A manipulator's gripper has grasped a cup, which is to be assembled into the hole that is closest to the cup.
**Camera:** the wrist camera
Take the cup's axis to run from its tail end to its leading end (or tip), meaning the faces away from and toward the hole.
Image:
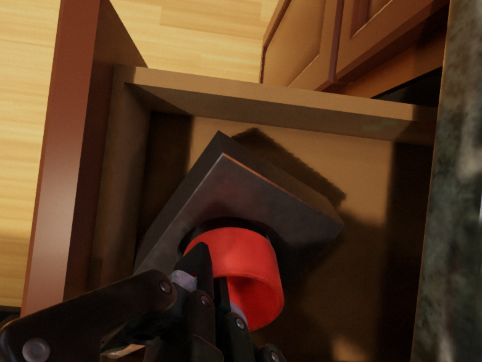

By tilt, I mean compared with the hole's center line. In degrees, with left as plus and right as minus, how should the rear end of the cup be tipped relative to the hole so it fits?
-5°

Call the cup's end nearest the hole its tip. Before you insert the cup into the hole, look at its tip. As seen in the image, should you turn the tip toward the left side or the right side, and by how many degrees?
The left side, 5 degrees

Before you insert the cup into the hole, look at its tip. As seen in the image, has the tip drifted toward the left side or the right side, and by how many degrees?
The right side, 5 degrees

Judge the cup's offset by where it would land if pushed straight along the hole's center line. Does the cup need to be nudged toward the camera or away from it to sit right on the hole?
Away from it

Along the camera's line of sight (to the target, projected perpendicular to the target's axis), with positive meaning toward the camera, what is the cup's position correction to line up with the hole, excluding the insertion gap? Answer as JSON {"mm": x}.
{"mm": -7}

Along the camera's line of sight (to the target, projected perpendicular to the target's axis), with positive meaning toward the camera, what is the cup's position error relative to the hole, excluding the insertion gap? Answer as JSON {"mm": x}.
{"mm": 7}

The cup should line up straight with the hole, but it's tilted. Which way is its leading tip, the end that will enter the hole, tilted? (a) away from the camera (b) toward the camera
b

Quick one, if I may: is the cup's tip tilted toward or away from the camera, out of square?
Toward

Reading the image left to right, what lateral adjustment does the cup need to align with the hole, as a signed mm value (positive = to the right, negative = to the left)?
-3 mm
